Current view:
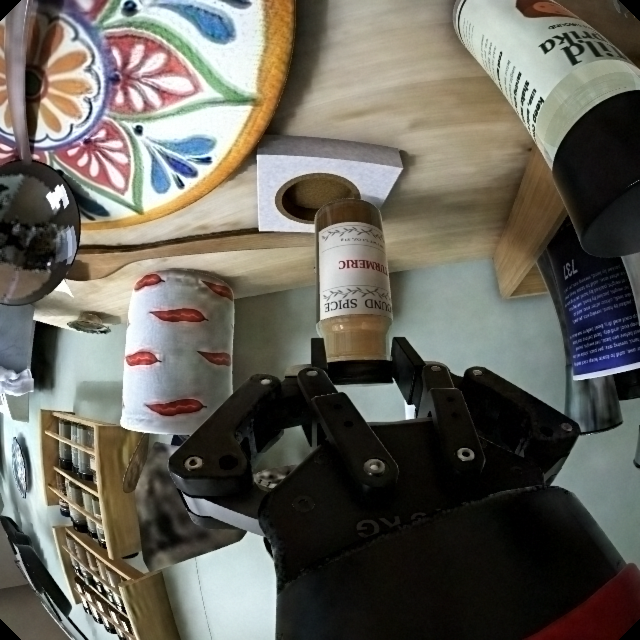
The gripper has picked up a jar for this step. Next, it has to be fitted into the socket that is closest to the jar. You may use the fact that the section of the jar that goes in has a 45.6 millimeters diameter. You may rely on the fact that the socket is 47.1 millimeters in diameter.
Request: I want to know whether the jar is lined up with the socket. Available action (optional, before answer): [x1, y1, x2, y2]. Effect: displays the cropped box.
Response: [200, 110, 510, 420]
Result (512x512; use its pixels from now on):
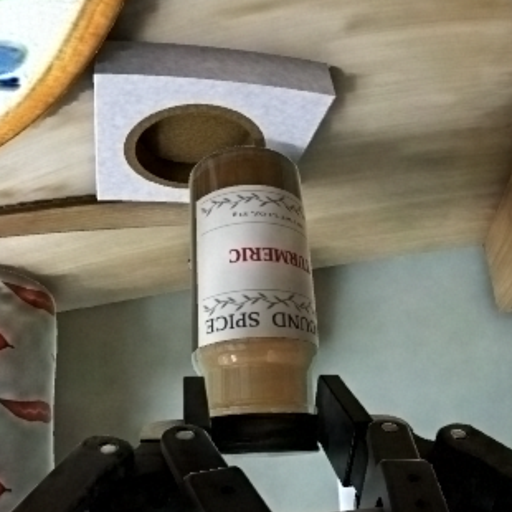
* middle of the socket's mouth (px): (194, 151)
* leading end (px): (244, 176)
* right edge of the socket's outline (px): (254, 147)
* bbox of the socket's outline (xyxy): [135, 112, 254, 183]
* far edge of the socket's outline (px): (199, 183)
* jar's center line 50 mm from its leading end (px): (251, 286)
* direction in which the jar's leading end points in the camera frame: [-0.02, -0.97, 0.26]
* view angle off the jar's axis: 56 deg
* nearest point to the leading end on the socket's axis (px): (195, 159)
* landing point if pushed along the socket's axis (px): (243, 168)
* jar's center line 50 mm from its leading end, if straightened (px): (254, 286)
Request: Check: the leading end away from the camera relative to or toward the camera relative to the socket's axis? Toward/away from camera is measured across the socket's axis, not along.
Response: away
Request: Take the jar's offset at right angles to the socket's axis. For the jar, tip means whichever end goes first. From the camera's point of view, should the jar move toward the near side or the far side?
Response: Toward the near side.
